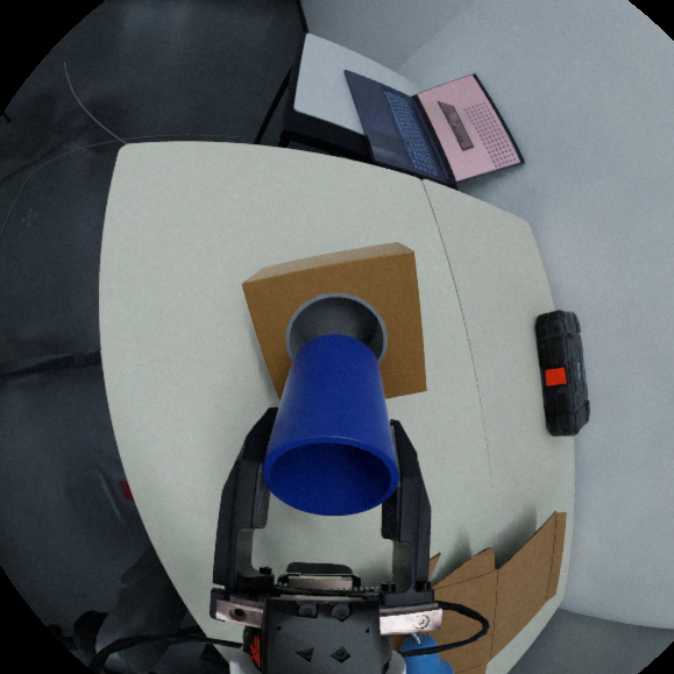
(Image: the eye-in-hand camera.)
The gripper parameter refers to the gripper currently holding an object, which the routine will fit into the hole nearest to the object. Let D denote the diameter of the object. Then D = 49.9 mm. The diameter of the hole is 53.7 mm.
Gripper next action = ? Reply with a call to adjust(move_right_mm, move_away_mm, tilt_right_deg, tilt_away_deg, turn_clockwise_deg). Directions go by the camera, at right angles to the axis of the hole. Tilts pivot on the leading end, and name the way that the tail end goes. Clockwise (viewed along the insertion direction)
adjust(0.1, -15.1, 1, -2, 0)
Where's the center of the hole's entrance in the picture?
(336, 342)
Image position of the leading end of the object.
(335, 374)
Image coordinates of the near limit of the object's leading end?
(336, 334)
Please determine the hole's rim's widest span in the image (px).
94
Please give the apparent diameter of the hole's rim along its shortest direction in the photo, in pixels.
85
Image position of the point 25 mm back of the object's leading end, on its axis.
(333, 402)
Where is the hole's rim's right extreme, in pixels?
(383, 344)
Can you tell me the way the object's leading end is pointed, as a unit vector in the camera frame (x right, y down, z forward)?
[-0.06, -0.45, 0.89]
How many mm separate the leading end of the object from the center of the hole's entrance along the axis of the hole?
10 mm
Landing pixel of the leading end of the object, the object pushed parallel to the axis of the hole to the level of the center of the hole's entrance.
(335, 366)
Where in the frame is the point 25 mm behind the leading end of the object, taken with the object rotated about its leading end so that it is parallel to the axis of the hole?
(334, 400)
